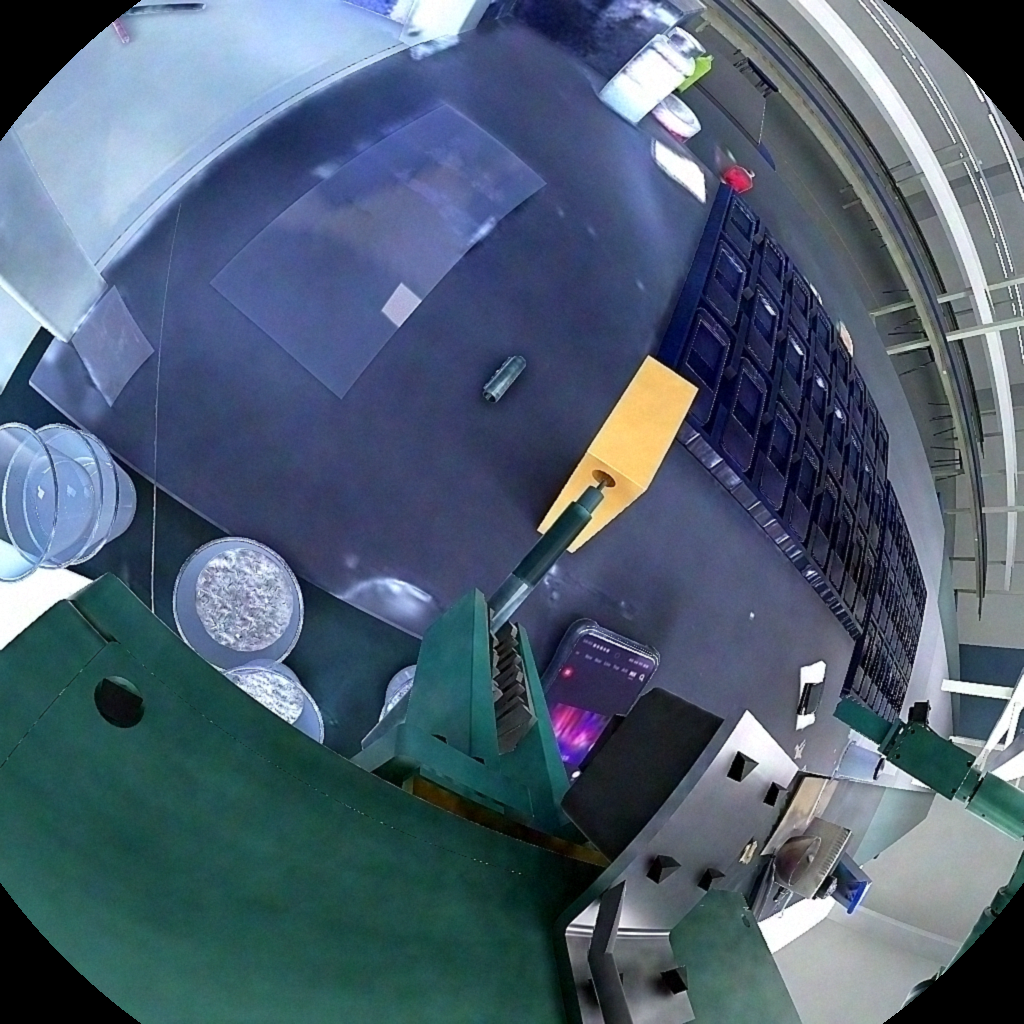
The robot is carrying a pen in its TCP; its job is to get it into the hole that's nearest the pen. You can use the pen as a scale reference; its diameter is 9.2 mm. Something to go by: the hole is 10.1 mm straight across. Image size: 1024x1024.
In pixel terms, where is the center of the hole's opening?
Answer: (603, 478)

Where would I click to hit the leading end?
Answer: (605, 480)

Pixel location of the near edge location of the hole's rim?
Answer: (606, 473)

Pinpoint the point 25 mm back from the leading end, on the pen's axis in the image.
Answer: (561, 534)

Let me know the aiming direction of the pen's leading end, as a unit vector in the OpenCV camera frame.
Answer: [0.65, -0.74, 0.16]

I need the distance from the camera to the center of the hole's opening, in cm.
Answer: 16.3 cm

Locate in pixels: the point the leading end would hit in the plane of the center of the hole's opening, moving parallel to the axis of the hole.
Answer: (612, 469)

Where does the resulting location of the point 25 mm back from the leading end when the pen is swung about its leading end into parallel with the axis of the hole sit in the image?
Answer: (570, 538)

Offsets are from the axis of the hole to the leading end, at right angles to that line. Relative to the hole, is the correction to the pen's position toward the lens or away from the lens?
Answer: Away from the lens

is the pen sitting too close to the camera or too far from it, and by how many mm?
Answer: too close to the camera, 10 mm

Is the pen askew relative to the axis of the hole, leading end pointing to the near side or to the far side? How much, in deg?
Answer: 7° to the near side

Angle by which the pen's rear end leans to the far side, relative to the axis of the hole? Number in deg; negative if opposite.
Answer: 7

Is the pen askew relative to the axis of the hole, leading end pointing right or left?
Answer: Right
